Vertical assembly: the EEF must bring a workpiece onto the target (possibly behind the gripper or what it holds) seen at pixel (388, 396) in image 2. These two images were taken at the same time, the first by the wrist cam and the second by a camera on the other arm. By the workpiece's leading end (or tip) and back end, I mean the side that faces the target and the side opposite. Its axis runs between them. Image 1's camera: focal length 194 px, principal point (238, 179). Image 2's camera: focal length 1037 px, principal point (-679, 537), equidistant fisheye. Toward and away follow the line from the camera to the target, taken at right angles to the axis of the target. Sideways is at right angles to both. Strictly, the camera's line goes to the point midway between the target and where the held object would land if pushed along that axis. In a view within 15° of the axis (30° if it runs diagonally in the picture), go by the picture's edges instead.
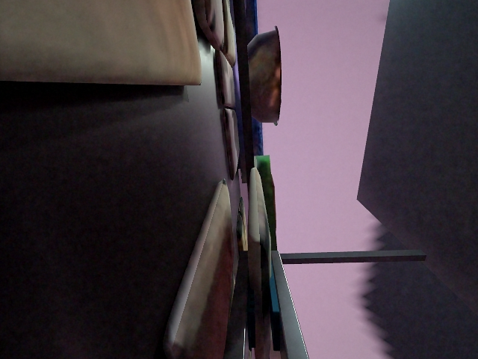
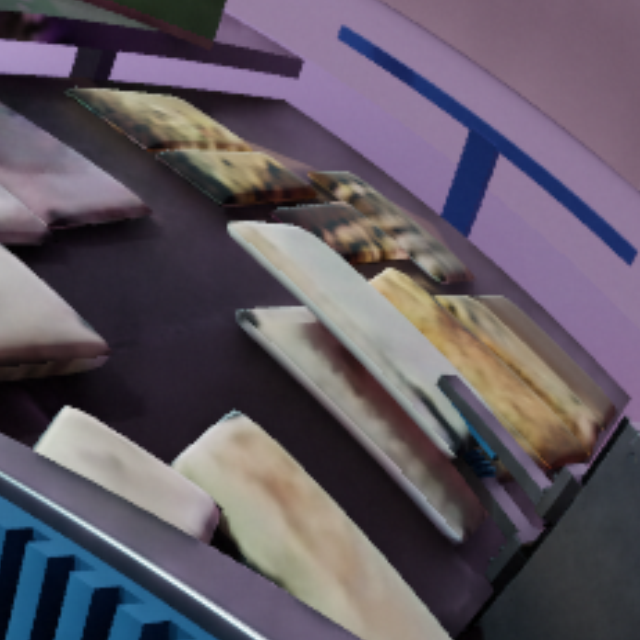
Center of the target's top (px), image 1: (226, 266)
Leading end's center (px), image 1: (250, 231)
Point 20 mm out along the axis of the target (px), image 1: (248, 266)
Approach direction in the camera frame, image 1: [-0.99, 0.06, 0.08]
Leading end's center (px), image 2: (366, 336)
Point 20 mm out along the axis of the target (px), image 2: (406, 366)
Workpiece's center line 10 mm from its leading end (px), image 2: (375, 321)
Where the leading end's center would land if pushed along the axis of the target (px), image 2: (346, 371)
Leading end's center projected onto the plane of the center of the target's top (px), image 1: (227, 232)
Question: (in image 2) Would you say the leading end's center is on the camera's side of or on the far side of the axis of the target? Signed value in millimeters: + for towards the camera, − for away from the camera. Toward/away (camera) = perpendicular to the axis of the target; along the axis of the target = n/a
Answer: 13.8
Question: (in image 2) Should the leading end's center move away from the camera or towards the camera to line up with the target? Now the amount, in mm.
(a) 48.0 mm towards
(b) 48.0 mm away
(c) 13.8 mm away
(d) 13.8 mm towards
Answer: c
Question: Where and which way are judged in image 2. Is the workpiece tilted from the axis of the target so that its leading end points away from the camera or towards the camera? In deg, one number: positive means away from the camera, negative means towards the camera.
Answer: -1
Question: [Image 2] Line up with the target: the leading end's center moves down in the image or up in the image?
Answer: Down
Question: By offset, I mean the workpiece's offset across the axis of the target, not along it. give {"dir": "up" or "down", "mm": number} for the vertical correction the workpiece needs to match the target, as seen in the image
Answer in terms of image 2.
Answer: {"dir": "down", "mm": 27.3}
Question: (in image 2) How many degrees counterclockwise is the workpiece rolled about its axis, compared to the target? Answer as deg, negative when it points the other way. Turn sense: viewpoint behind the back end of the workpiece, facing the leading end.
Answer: -6
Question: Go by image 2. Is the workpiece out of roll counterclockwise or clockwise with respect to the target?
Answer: Clockwise
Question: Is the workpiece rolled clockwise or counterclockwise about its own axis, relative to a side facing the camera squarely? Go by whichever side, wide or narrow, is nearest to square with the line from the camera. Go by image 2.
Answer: Clockwise
